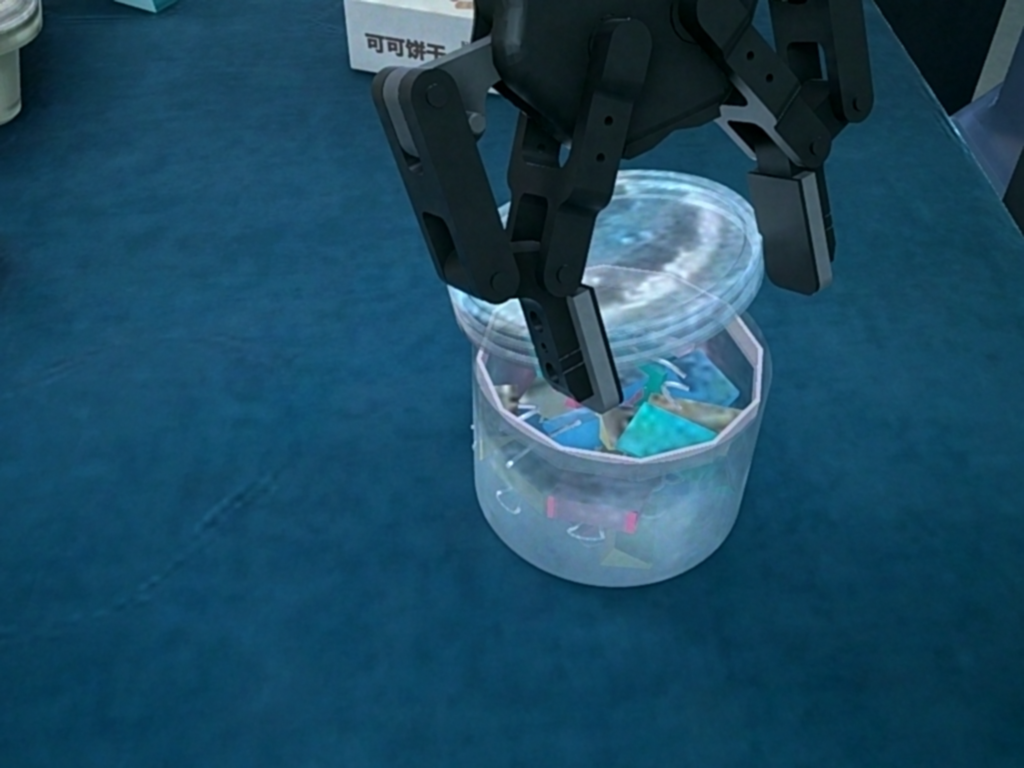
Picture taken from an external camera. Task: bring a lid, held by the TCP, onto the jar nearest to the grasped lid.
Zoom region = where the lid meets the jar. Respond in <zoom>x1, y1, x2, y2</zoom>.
<zoom>390, 50, 940, 600</zoom>
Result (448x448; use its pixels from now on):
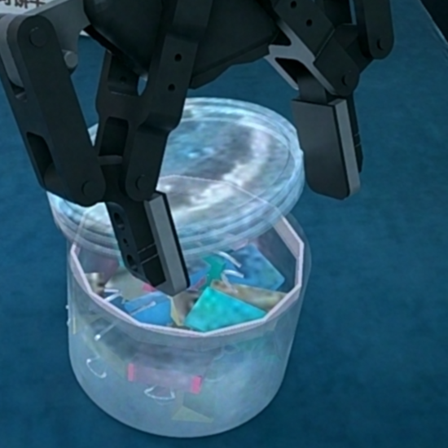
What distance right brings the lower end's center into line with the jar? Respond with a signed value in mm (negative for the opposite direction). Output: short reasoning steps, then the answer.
Lower end at (175, 185), jar at (187, 247)
Gap along the axis ≈ 16.4 mm
Pushed straight on, it lands at (172, 216)
Its miss has a component of 18.0 px left
Scale that way ≈ 2.46 px/mm
Offset = 18.0 / 2.46 = 7.3 mm
Answer: 7.3
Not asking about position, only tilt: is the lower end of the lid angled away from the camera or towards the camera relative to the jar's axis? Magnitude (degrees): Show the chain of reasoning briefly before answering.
Lower end at (175, 185)
10 mm back along its center line: (171, 164)
If it were straight, that would be at (177, 165)
The difference has a component of 1.4 px away from the camera
At about 1.55 px/mm, that's 1.4 / 1.55 = 0.9 mm
Its top leans asin(0.9 / 10) = 5° that way, so its lower end points towards the camera
Answer: towards, 5 deg
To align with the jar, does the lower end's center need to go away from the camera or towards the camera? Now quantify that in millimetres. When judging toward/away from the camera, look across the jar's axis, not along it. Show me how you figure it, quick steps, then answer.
Lower end at (175, 185), jar at (187, 247)
Gap along the axis ≈ 16.4 mm
Pushed straight on, it lands at (172, 216)
Its miss has a component of 29.6 px away from the camera
Scale that way ≈ 1.63 px/mm
Offset = 29.6 / 1.63 = 18.2 mm
Answer: towards, 18.2 mm
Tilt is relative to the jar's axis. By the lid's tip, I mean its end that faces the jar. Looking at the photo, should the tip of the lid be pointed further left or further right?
It should be pointed further left.
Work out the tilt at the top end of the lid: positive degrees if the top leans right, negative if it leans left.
-13°
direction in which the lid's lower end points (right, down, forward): [0.20, 0.78, 0.60]
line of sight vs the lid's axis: 58 deg
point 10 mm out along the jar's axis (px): (189, 228)
